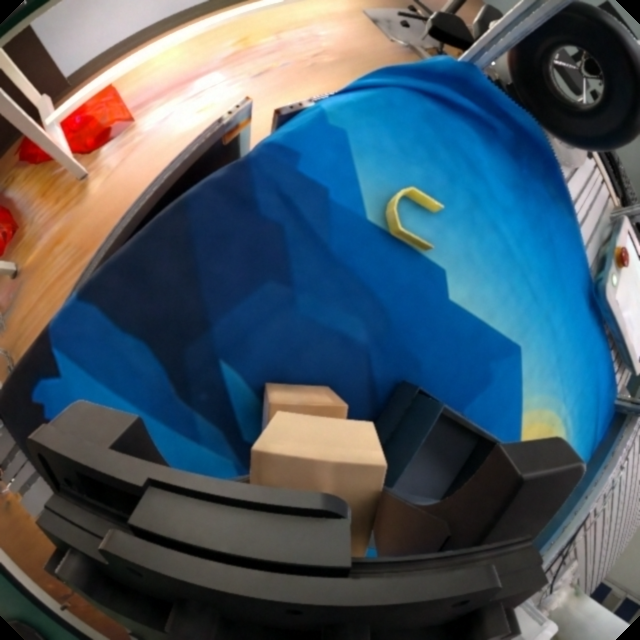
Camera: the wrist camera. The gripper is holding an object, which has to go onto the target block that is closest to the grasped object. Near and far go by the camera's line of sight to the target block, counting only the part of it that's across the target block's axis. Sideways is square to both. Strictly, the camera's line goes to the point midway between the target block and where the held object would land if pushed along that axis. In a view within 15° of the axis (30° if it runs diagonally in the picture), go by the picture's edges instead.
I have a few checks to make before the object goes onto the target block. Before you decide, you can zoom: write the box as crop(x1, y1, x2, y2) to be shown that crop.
crop(200, 340, 390, 530)
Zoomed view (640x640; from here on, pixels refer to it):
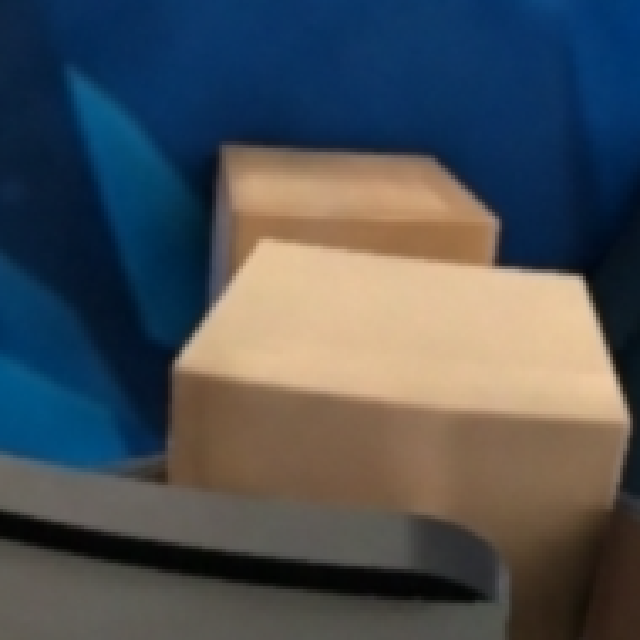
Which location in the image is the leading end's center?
[403, 404]
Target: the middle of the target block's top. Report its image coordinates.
[357, 336]
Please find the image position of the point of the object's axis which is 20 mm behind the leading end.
[396, 453]
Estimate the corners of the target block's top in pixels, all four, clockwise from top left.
[232, 208], [500, 218], [469, 444], [218, 445]
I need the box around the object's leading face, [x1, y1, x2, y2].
[240, 237, 583, 546]
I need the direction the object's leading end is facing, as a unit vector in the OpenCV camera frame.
[0.06, 0.01, 1.00]
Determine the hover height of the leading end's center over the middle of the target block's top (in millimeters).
40
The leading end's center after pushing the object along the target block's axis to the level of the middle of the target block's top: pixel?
[363, 323]
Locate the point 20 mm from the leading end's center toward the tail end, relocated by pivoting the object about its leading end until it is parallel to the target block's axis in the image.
[429, 456]
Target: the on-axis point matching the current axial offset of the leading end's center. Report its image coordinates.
[397, 420]
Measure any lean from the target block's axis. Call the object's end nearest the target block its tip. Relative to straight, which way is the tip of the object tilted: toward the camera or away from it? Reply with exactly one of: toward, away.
away
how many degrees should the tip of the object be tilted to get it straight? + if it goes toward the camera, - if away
+8.5°
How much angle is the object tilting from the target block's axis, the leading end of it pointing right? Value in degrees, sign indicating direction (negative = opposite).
14.5
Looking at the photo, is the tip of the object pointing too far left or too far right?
It's pointing too far right.
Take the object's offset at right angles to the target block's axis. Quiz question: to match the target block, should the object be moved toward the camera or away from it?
Away from it
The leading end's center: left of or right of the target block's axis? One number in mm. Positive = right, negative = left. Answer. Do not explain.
2
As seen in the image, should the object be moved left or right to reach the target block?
Left
